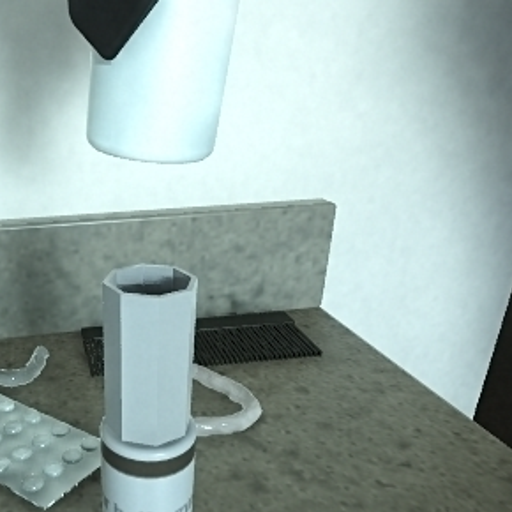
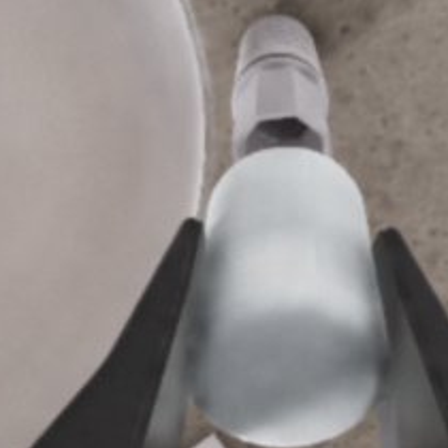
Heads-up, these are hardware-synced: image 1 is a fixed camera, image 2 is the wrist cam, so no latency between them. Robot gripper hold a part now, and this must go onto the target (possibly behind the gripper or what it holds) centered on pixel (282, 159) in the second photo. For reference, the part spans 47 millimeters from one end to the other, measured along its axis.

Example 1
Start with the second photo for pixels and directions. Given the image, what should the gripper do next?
Swing the part's tail end 7 degrees toward the camera, pivoting on its leading end. Shift the part 1 mm away from the camera. Then push it straight on.
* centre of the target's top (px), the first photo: (150, 279)
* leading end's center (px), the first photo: (148, 150)
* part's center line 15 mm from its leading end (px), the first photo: (156, 81)
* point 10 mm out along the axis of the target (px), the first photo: (150, 242)
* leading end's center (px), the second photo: (286, 211)
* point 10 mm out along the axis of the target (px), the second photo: (283, 174)
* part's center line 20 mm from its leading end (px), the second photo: (287, 270)
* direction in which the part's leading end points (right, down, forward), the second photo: [-0.08, -0.46, 0.89]
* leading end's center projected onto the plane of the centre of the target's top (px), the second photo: (283, 155)
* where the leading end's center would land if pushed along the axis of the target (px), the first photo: (147, 278)
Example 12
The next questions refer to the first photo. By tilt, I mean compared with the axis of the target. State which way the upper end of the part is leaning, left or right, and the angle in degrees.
Right, 6 degrees
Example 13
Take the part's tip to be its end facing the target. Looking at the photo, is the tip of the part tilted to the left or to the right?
To the left.
